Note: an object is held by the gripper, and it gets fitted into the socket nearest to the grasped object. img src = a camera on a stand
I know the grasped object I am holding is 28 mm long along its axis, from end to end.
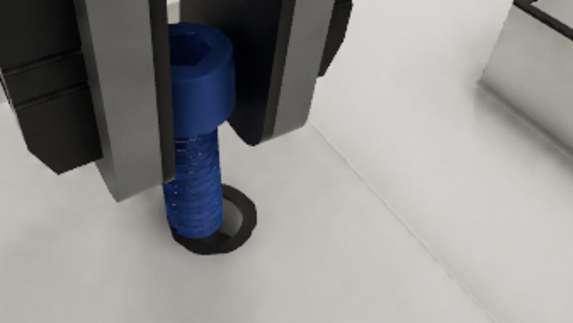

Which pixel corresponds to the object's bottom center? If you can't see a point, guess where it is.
x=195, y=216
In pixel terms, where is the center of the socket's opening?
x=212, y=217
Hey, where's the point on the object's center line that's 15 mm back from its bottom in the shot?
x=188, y=137
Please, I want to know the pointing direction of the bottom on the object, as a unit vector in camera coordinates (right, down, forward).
[0.03, 0.79, 0.61]
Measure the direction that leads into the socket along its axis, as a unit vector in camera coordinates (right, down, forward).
[-0.01, 0.73, 0.68]
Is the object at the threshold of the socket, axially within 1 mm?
Yes
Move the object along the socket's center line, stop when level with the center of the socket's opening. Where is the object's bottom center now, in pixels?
x=195, y=218
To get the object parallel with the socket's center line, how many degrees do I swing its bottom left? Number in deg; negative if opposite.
2
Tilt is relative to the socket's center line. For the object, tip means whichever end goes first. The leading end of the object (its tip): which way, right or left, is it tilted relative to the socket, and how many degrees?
Right, 2°
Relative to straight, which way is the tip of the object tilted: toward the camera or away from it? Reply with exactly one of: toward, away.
toward
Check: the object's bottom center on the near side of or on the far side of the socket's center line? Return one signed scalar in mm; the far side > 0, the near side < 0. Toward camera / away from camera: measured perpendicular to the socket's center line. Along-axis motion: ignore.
0
